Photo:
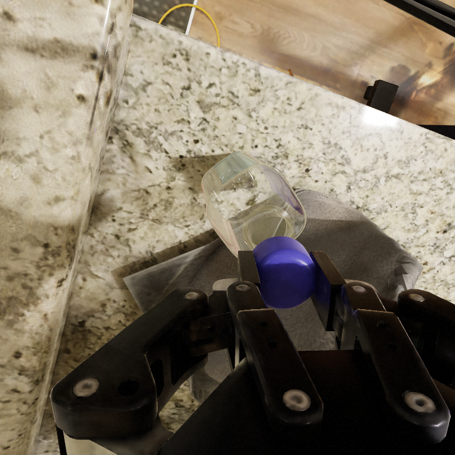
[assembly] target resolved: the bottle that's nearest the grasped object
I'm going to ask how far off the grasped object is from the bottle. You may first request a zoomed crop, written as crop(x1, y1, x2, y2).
crop(210, 180, 330, 300)
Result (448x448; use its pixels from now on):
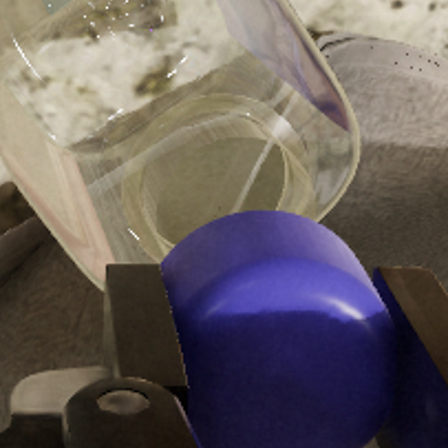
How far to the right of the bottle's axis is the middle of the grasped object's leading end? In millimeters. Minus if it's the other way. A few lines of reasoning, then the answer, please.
Leading end at [256, 317], bottle at [236, 216]
Gap along the axis ≈ 26.9 mm
Pushed straight on, it lands at [214, 247]
Its miss has a component of 20.7 px to the left
Scale that way ≈ 6.33 px/mm
Offset = 20.7 / 6.33 = 3.3 mm
Answer: -3.3
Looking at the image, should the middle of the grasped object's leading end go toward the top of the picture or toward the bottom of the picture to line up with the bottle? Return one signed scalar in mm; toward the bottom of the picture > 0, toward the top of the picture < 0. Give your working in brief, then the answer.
Leading end at [256, 317], bottle at [236, 216]
Gap along the axis ≈ 26.9 mm
Pushed straight on, it lands at [214, 247]
Its miss has a component of 30.8 px toward the bottom of the picture
Scale that way ≈ 6.09 px/mm
Offset = 30.8 / 6.09 = 5.1 mm
Answer: -5.1
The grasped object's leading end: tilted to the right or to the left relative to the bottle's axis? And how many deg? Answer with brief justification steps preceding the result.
Leading end at [256, 317]
20 mm back along its center line: [284, 387]
If it were straight, that would be at [296, 383]
The difference has a component of 10.7 px to the left
At about 8.09 px/mm, that's 10.7 / 8.09 = 1.3 mm
Its tail end leans asin(1.3 / 20) = 4° that way, so its leading end points to the right
Answer: 4° right
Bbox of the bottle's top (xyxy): [155, 136, 317, 292]
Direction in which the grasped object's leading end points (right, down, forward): [-0.03, -0.32, 0.95]
